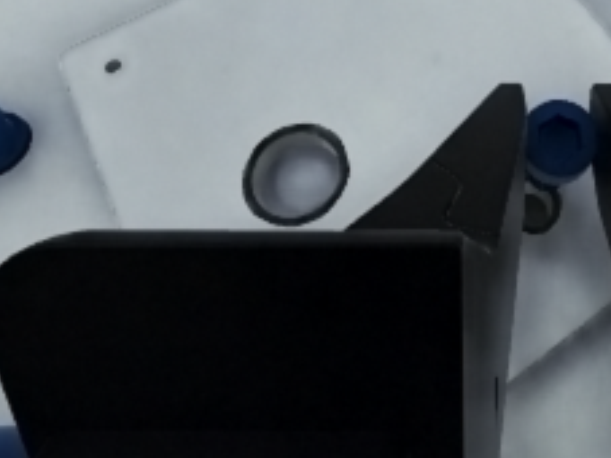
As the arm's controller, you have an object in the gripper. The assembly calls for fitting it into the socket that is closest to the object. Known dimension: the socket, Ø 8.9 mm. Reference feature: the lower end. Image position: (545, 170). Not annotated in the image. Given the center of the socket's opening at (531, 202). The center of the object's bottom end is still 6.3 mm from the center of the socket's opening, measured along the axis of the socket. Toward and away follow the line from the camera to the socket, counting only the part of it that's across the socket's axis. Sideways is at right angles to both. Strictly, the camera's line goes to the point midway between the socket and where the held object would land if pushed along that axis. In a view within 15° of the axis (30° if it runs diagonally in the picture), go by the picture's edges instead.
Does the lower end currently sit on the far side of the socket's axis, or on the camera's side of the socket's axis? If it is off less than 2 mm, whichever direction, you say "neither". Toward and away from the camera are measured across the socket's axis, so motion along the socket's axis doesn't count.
Far side

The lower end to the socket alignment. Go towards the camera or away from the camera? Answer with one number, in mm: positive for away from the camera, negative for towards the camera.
-5.3

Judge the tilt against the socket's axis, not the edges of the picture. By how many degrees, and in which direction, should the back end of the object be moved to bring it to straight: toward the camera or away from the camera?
6°, away from the camera

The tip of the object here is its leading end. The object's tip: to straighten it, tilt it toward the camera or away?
Toward, by 6°.

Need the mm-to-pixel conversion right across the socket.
4.9

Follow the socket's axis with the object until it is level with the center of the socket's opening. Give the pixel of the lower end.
(542, 179)

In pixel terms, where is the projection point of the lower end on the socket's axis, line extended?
(534, 194)

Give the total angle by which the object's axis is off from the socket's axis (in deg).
6 degrees
